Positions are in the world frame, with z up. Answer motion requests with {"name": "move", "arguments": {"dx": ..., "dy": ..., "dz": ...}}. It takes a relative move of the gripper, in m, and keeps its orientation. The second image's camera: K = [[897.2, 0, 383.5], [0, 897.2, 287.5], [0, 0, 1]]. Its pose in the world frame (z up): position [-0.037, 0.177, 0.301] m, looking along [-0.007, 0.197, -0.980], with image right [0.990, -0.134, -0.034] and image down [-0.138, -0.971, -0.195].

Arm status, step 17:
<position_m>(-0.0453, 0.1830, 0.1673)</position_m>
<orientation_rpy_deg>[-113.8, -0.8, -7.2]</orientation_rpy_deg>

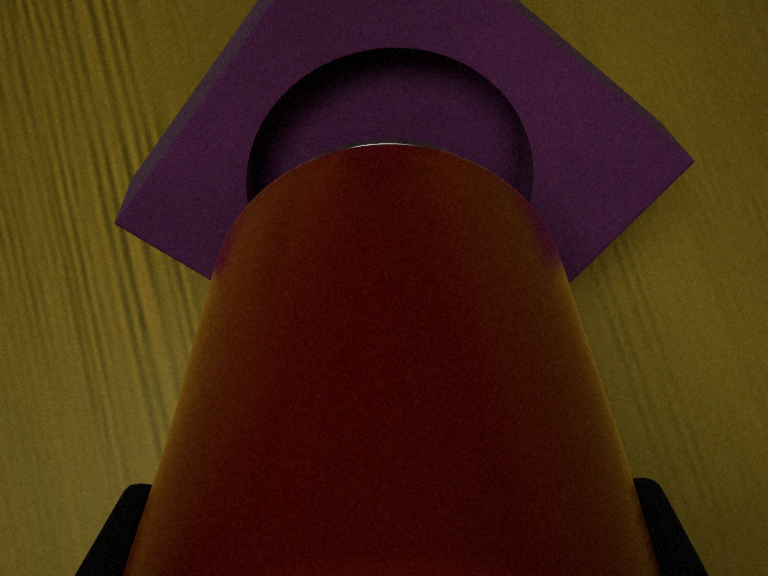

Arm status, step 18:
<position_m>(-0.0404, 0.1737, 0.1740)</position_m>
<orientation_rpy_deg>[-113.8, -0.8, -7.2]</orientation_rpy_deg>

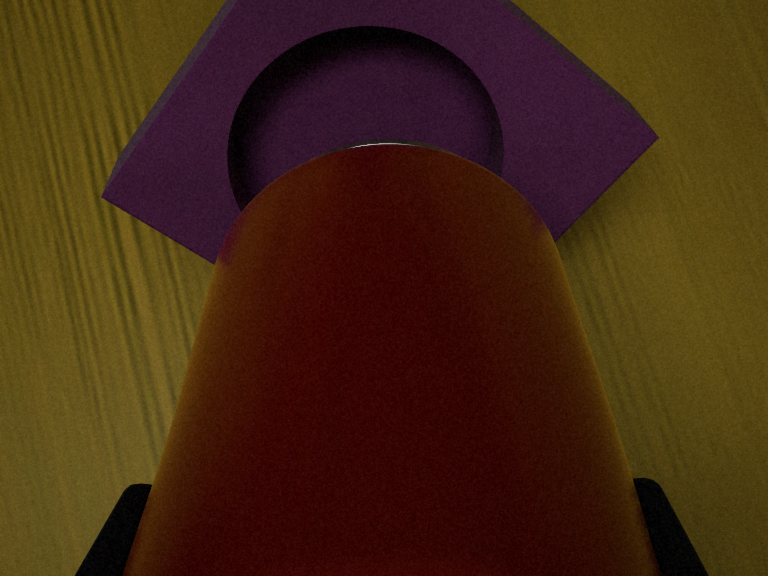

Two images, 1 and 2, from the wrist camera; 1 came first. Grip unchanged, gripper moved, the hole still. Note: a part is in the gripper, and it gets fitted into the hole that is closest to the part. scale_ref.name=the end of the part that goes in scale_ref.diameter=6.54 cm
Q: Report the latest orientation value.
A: [-113.8, -0.8, -7.2]

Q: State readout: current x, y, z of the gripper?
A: (-0.0404, 0.1737, 0.1740)

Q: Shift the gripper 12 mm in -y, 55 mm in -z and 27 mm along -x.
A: {"name": "move", "arguments": {"dx": -0.0270, "dy": -0.0120, "dz": -0.0550}}
